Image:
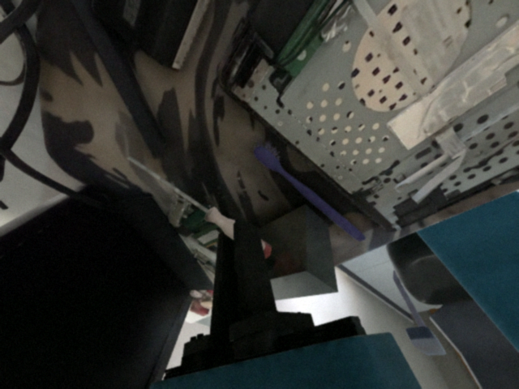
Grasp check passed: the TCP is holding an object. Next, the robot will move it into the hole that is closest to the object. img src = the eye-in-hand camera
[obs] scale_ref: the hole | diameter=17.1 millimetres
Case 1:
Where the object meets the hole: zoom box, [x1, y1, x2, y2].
[200, 190, 310, 300]
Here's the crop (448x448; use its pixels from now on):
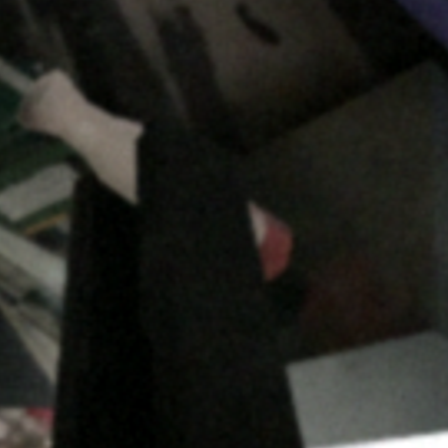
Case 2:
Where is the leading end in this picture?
(273, 256)
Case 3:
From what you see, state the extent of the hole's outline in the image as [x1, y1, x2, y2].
[257, 265, 306, 334]
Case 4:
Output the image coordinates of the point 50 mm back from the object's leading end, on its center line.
(104, 140)
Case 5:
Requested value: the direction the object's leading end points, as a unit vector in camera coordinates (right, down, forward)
[0.73, 0.61, 0.33]
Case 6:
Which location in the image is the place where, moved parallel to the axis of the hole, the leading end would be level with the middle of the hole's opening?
(308, 278)
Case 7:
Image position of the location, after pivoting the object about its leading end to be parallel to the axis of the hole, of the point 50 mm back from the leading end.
(102, 145)
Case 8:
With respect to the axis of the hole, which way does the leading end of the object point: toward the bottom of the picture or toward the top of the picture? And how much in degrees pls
Down, 1°
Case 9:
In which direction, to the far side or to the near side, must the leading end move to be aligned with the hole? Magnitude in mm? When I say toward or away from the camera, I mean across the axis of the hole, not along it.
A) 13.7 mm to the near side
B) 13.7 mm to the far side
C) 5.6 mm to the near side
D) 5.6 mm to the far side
D
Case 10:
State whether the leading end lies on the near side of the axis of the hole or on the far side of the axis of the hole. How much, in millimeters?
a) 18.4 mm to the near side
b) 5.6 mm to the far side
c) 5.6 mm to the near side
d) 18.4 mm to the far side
c
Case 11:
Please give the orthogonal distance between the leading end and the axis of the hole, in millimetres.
9.3 mm
